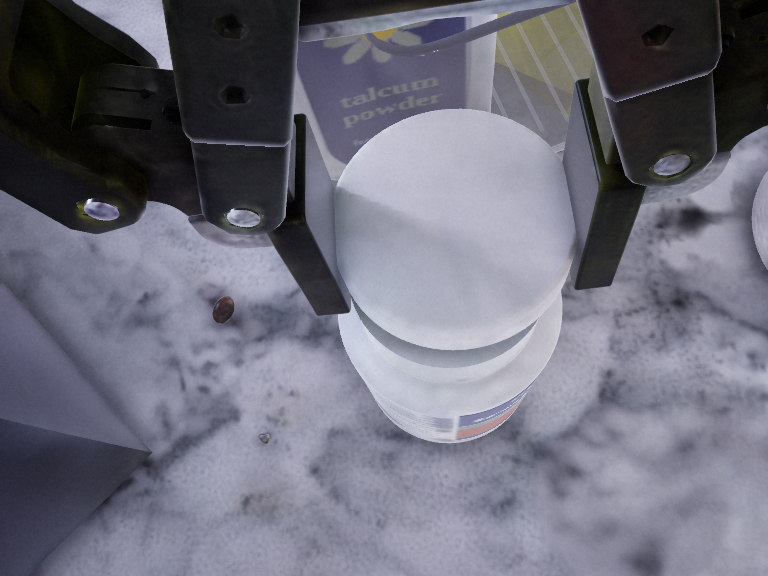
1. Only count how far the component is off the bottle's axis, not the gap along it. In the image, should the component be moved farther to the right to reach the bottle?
No

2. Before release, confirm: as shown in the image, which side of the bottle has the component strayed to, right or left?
Right

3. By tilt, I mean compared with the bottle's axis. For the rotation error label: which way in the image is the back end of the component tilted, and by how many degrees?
Left, 2°

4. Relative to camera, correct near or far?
Near

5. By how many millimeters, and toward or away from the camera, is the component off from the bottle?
5 mm away from the camera.

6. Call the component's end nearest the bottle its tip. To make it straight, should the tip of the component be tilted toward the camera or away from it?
The tip should be tilted 3° away from the camera.

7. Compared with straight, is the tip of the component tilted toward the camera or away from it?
The tip is tilted 3° toward the camera.

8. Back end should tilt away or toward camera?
toward
